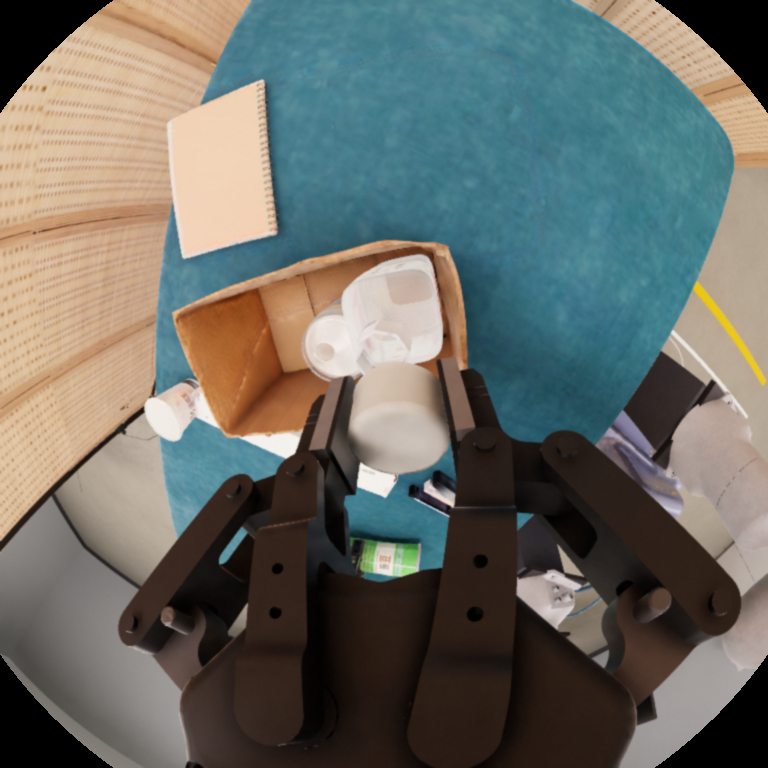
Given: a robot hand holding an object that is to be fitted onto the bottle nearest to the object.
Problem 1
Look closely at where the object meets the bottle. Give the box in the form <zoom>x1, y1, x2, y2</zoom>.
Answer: <zoom>320, 280, 510, 470</zoom>
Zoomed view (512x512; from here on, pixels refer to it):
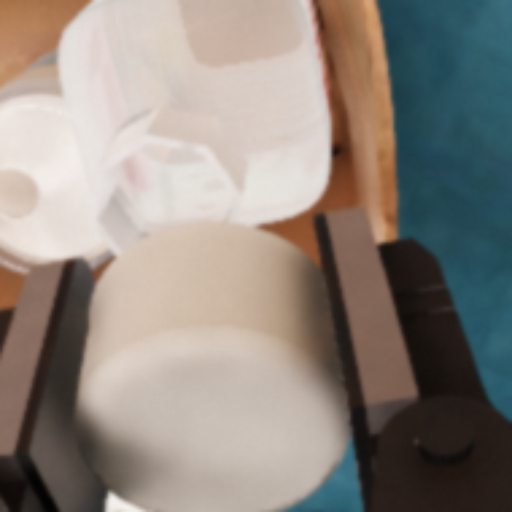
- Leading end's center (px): (213, 325)
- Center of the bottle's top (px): (164, 209)
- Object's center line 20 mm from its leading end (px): (212, 439)
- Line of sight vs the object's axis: 40°
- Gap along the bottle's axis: 35.2 mm
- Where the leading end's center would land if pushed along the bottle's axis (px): (234, 218)
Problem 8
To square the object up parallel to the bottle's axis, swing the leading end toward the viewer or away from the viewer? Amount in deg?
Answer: Away, 8°
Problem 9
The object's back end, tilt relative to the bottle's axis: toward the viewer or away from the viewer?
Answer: Away
